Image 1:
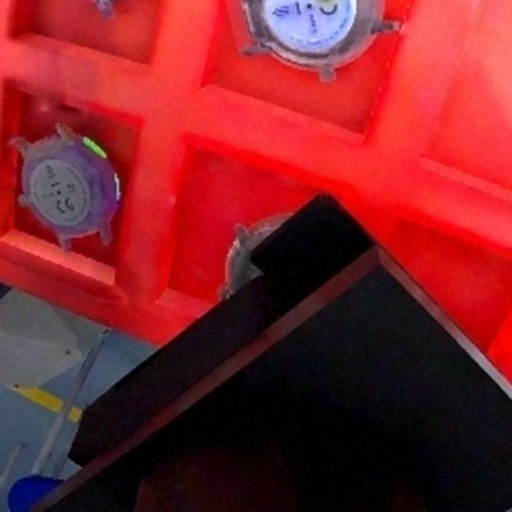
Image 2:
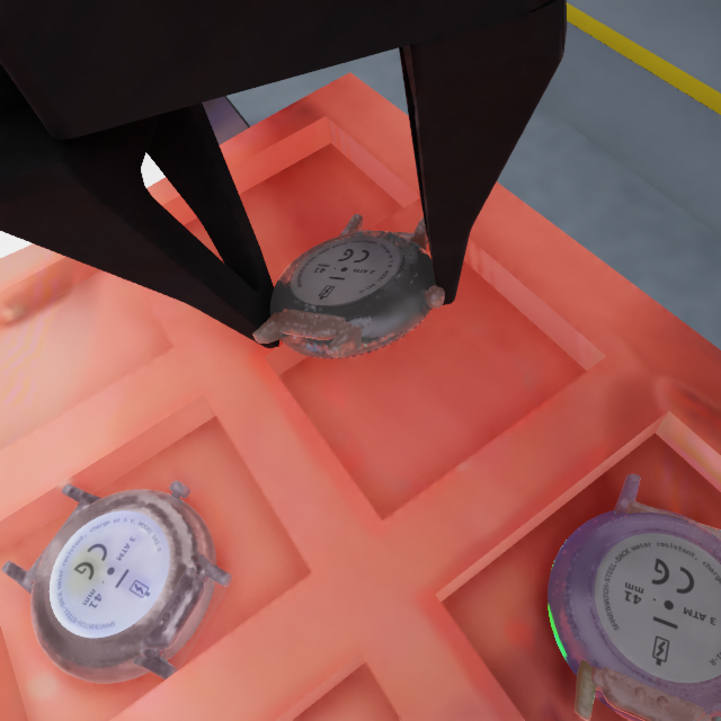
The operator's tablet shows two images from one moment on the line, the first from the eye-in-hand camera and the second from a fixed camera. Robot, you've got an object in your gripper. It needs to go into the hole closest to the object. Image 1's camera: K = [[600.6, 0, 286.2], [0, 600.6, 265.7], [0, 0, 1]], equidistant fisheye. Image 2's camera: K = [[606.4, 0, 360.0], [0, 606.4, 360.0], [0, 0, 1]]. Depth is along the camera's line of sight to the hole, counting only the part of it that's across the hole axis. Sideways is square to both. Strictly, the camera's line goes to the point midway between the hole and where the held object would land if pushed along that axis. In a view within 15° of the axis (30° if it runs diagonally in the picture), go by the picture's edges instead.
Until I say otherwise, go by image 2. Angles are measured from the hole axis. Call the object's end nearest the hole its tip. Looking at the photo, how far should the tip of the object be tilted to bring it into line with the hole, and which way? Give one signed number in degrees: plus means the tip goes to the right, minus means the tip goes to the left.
-7°
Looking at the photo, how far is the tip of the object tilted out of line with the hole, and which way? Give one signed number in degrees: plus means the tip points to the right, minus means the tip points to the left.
7°
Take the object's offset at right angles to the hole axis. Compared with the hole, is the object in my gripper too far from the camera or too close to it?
It's too far from the camera.
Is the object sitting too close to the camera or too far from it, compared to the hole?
Too far
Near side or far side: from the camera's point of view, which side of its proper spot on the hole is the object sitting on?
Far side
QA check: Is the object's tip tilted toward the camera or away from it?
The tip is tilted 15° toward the camera.
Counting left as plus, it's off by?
16 mm
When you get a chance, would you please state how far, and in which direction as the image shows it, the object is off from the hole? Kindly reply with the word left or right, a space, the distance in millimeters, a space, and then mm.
left 16 mm
